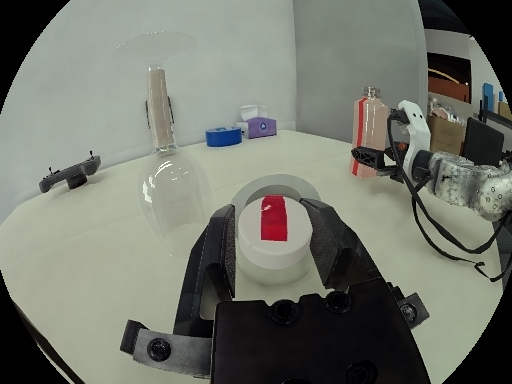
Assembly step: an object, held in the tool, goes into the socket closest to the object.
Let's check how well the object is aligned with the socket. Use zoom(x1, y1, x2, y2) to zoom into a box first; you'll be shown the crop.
zoom(150, 140, 360, 350)
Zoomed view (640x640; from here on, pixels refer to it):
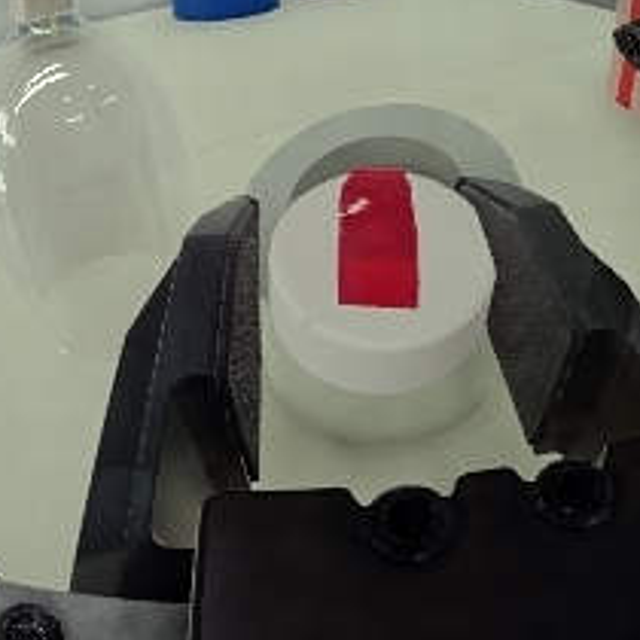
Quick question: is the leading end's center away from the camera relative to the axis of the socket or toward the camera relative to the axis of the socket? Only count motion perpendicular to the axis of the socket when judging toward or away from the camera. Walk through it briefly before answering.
Leading end at (380, 294), socket at (375, 200)
Gap along the axis ≈ 6.6 mm
Pushed straight in, it lands at (384, 311)
Its miss has a component of 109.0 px toward the camera
Scale that way ≈ 3.94 px/mm
Offset = 109.0 / 3.94 = 27.7 mm
=> toward
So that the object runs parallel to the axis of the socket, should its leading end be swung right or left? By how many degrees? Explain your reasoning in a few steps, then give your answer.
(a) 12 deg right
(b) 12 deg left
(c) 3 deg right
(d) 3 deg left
Leading end at (380, 294)
10 mm back along its center line: (382, 262)
If it were straight, that would be at (371, 266)
The difference has a component of 11.9 px right
At about 5.9 px/mm, that's 11.9 / 5.9 = 2.0 mm
Its back end leans asin(2.0 / 10) = 12° that way, so its leading end points left
=> a
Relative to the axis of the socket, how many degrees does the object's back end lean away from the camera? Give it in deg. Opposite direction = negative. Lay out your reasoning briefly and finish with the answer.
Leading end at (380, 294)
10 mm back along its center line: (382, 262)
If it were straight, that would be at (371, 266)
The difference has a component of 1.4 px away from the camera
At about 4.88 px/mm, that's 1.4 / 4.88 = 0.3 mm
Its back end leans asin(0.3 / 10) = 2° that way, so its leading end points toward the camera
=> 2
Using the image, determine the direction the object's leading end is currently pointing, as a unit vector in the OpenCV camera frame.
[0.03, 0.74, 0.68]
